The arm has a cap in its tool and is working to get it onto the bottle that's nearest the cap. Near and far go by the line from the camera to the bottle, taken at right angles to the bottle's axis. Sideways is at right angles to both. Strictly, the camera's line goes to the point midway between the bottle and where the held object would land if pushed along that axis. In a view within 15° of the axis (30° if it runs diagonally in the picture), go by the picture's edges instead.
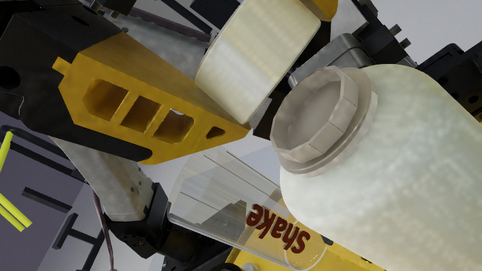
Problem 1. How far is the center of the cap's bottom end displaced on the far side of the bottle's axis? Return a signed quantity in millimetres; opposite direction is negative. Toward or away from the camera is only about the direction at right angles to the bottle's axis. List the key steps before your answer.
Leading end at (282, 76), bottle at (303, 109)
Gap along the axis ≈ 12.0 mm
Pushed straight on, it lands at (306, 94)
Its miss has a component of 6.9 px away from the camera
Scale that way ≈ 1.34 px/mm
Offset = 6.9 / 1.34 = 5.1 mm
Answer: 5.1
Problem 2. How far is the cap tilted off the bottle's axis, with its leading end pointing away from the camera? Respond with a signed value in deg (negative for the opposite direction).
-21
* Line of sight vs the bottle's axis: 61 degrees
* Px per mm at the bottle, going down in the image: 2.9
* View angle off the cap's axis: 88 degrees
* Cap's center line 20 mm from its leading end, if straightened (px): (237, 42)
